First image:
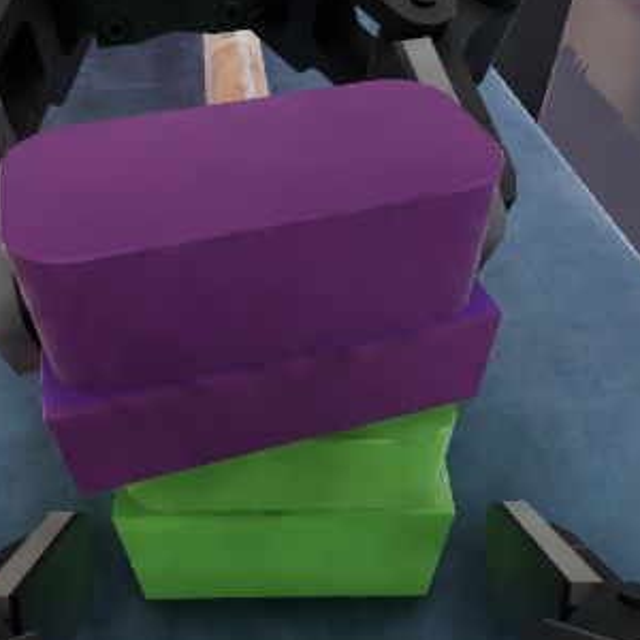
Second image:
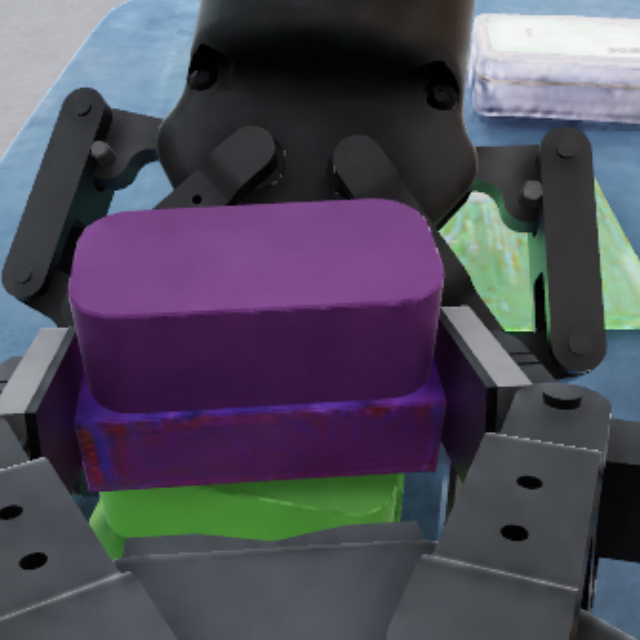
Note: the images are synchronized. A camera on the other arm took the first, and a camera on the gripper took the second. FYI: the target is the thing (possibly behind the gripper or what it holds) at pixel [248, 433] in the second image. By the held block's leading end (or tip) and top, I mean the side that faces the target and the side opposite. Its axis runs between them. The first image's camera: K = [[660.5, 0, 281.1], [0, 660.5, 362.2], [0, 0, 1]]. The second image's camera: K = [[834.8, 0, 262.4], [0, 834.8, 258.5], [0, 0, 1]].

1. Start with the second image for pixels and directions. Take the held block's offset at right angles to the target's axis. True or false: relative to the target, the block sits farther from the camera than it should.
True
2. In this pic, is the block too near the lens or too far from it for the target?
Too far
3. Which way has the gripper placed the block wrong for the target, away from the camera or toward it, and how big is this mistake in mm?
Away from the camera, 1.6 mm.
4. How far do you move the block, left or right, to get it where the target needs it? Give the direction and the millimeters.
2.5 mm left
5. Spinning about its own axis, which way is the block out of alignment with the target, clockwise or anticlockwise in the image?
It's out anticlockwise.
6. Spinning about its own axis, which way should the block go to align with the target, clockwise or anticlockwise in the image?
It should go clockwise.
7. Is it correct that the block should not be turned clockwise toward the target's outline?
No
